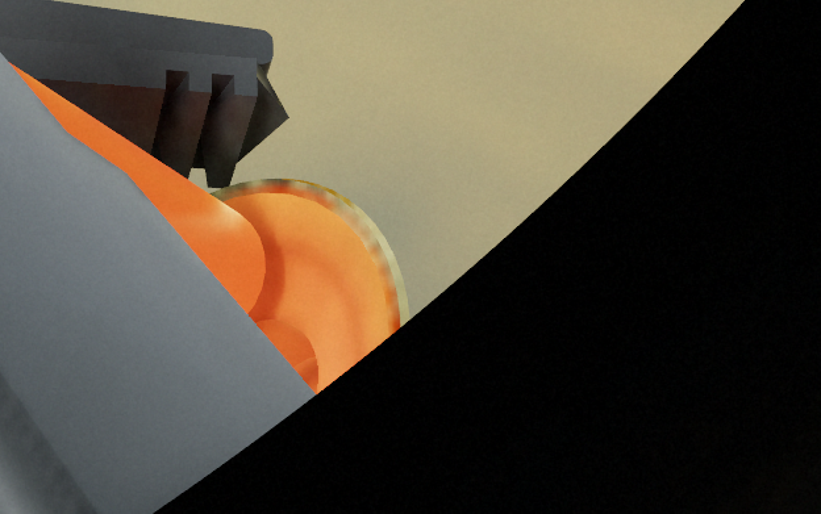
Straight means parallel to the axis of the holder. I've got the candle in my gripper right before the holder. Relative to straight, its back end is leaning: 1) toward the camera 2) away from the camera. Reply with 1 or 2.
1
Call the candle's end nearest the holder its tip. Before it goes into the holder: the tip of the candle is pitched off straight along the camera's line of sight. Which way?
Away from the lens
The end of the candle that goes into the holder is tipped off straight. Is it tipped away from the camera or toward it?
away
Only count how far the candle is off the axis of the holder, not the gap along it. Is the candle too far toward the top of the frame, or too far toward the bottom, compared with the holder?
Too far toward the top
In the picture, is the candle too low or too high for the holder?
It's too high in the picture.
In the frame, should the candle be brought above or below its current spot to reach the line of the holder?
Below
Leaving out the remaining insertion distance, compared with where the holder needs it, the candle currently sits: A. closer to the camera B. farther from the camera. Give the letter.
B
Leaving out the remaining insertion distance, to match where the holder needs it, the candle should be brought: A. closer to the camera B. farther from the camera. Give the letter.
A
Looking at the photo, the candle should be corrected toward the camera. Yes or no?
Yes
